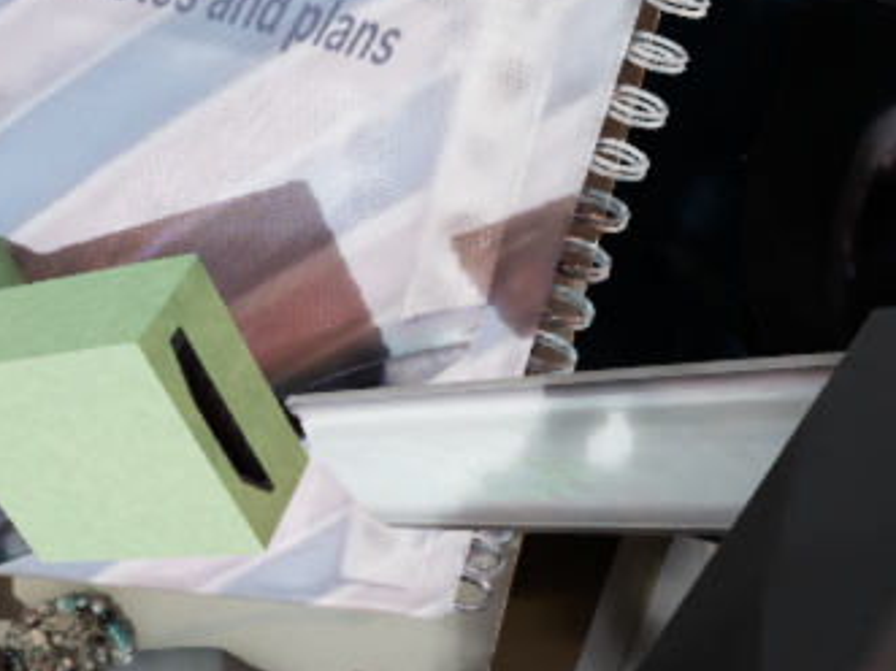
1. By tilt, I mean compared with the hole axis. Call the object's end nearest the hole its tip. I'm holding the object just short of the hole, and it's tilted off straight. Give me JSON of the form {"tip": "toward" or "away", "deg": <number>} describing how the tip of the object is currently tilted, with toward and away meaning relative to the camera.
{"tip": "away", "deg": 20}
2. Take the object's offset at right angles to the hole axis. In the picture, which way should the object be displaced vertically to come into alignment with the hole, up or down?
Up
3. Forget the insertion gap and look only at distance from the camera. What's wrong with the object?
Too close to the camera.
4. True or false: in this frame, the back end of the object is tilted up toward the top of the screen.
False
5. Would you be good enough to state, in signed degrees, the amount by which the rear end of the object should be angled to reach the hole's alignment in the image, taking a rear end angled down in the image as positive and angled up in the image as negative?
-2°
